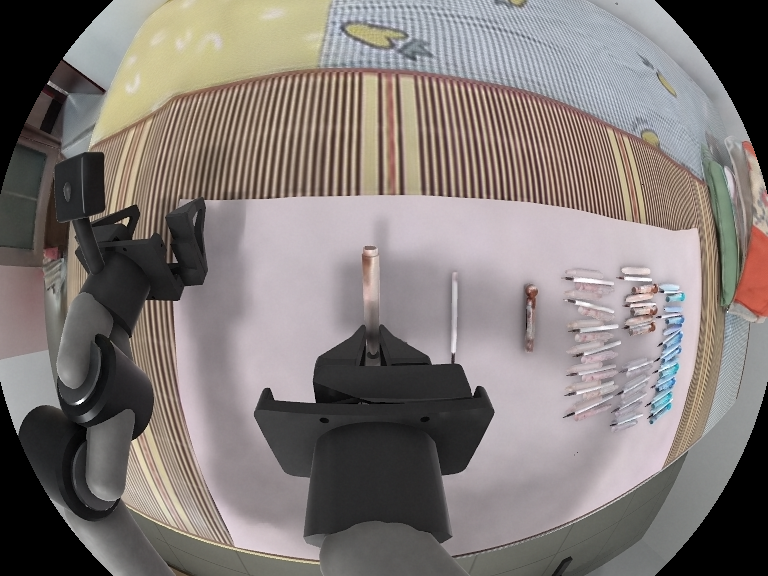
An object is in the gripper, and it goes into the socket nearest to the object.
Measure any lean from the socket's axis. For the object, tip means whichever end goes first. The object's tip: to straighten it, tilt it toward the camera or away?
Toward, by 2°.
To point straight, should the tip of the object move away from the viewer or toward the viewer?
toward
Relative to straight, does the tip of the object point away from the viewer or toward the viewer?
away
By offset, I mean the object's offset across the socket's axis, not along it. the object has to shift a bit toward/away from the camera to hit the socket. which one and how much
away, 2.8 mm
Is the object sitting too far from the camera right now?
No
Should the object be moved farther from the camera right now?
Yes
